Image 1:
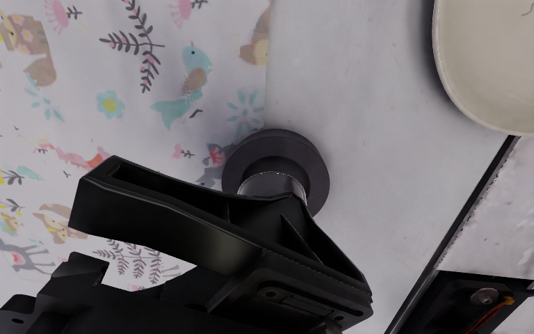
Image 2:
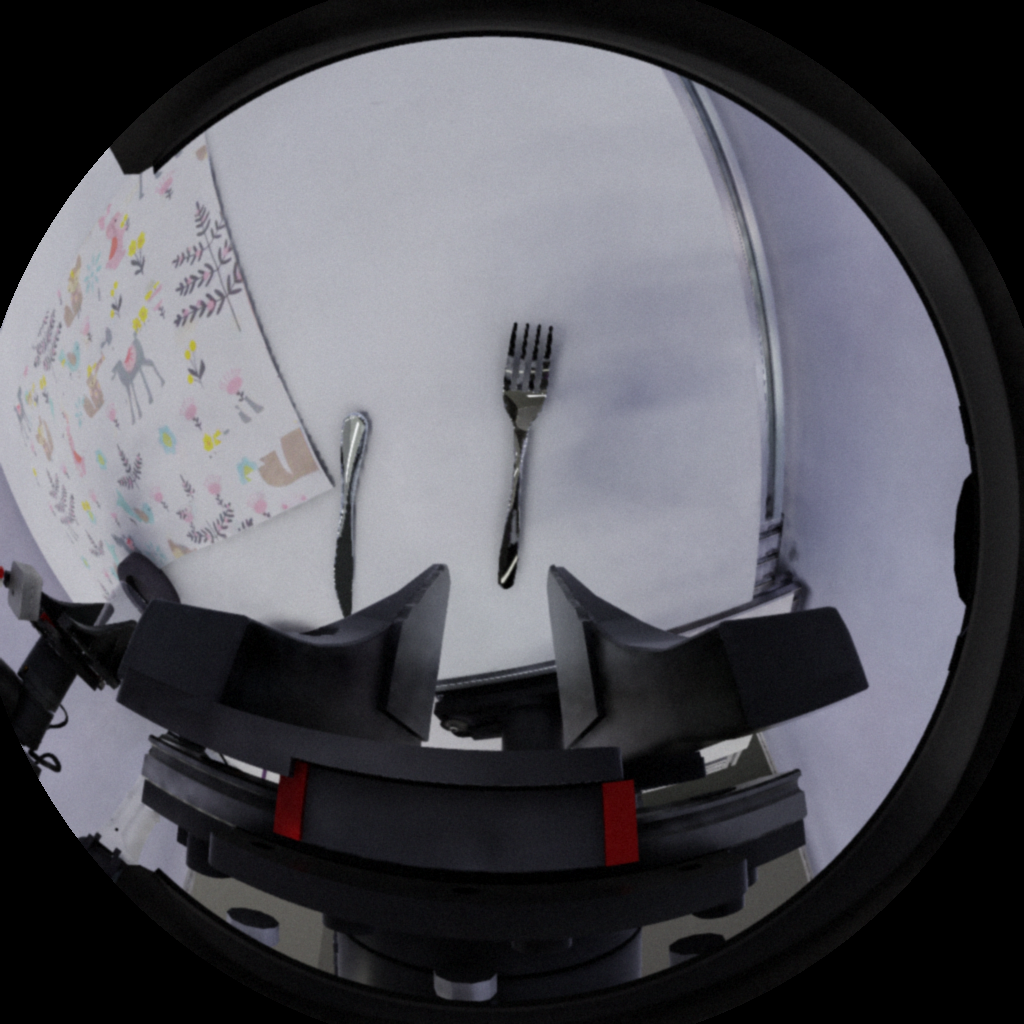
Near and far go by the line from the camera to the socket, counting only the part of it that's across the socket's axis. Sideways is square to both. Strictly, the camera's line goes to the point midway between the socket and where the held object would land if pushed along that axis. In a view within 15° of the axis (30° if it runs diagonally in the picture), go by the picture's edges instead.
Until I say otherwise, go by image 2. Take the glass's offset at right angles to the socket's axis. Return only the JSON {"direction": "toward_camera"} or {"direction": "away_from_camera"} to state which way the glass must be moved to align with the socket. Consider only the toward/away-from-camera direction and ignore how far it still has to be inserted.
{"direction": "toward_camera"}
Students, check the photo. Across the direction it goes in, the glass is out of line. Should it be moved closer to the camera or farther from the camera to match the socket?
Closer
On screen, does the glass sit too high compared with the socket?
Yes
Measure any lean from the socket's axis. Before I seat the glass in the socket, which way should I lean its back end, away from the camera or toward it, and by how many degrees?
Toward the camera, by 7 degrees.
